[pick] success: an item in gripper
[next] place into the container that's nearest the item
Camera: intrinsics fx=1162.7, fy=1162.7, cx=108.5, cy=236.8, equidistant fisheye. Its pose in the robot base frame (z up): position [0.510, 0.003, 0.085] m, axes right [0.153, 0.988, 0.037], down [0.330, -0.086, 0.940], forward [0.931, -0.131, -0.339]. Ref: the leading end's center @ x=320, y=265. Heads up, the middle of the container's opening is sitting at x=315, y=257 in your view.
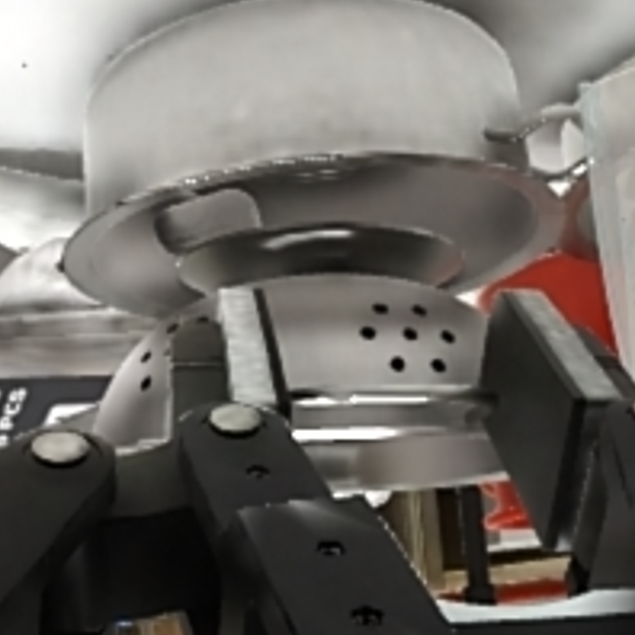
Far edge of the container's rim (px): x=321, y=317
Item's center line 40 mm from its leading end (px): x=324, y=469
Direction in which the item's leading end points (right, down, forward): [0.02, -0.96, 0.30]
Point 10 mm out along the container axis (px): x=320, y=306
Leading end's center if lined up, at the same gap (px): x=316, y=267
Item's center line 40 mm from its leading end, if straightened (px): x=338, y=467
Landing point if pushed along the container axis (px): x=319, y=255
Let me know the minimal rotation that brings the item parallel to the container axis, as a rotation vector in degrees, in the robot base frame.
[-4, -2, 0]
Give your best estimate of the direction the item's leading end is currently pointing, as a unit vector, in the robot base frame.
[-0.04, 0.07, -1.00]
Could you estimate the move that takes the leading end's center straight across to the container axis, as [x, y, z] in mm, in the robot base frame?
[1.4, -0.8, 0.0]
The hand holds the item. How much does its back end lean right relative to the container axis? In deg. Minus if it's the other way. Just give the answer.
-4
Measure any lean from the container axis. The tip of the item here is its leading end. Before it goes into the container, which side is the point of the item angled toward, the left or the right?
It's angled toward the right.
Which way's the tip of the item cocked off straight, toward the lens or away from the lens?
Toward
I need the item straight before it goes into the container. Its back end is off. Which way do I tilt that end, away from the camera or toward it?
Toward the camera.
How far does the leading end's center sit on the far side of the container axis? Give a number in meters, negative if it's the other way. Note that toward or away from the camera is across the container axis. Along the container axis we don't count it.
-0.001
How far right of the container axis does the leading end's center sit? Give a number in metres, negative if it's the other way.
0.001
